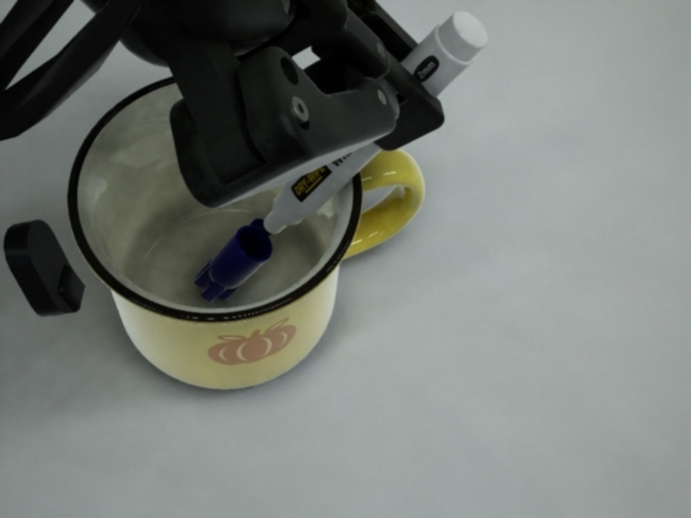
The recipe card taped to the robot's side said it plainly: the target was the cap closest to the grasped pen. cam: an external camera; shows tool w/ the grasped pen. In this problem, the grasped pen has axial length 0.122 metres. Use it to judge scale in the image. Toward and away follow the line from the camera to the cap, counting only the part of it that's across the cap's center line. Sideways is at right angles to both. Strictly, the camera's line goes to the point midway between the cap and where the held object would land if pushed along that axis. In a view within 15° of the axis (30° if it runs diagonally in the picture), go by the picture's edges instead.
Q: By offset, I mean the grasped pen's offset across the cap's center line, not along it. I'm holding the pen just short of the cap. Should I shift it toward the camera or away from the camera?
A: I should shift it toward the camera.

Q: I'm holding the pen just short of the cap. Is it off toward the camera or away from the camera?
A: It's off away from the camera.
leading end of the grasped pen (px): (262,235)
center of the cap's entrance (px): (254,243)
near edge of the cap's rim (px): (244,252)
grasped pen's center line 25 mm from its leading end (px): (295,201)
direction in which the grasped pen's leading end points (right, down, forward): [-0.54, 0.45, 0.71]
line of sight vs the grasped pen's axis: 42°
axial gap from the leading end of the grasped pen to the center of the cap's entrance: 3.2 mm
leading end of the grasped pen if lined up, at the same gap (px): (258,239)
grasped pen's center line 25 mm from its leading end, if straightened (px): (295,201)
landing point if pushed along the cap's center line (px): (258,239)
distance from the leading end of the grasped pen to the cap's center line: 2.8 mm
